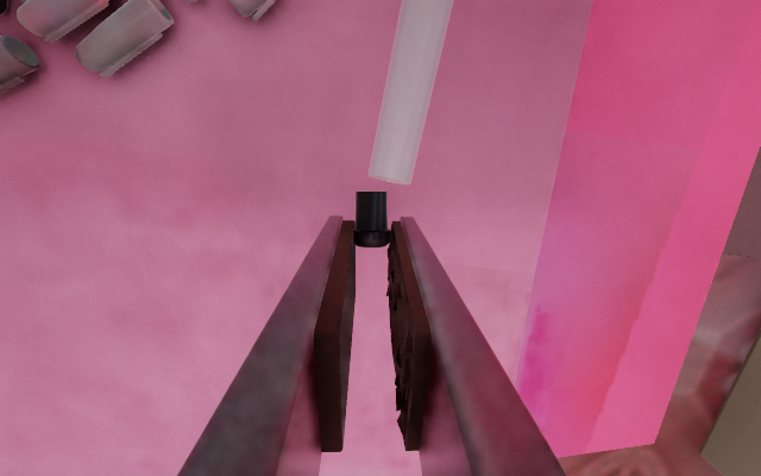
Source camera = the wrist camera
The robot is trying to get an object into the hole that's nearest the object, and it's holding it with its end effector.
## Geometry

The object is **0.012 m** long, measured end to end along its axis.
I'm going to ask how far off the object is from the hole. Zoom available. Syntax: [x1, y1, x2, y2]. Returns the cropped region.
[310, 150, 430, 270]
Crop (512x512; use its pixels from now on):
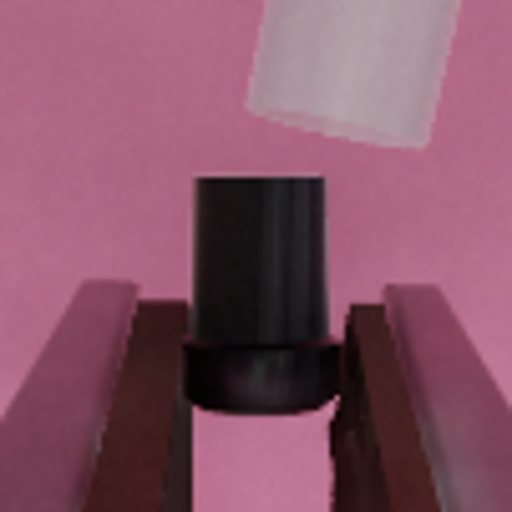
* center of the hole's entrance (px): (336, 126)
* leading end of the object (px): (259, 176)
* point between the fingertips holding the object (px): (258, 463)
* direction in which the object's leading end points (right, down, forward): [0.00, -0.99, -0.15]
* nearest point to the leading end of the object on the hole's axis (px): (322, 188)
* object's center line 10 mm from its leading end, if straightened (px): (223, 359)
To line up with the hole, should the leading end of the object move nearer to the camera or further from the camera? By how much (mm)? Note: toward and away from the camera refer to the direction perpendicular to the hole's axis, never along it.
Can't tell exactly from this view: probably between 6.0 mm nearer and 6.0 mm further. I'd look again from closer, or from another side.
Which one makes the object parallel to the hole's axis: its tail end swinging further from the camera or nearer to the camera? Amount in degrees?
8° further
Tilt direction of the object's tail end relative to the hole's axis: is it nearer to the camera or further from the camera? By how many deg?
8° nearer
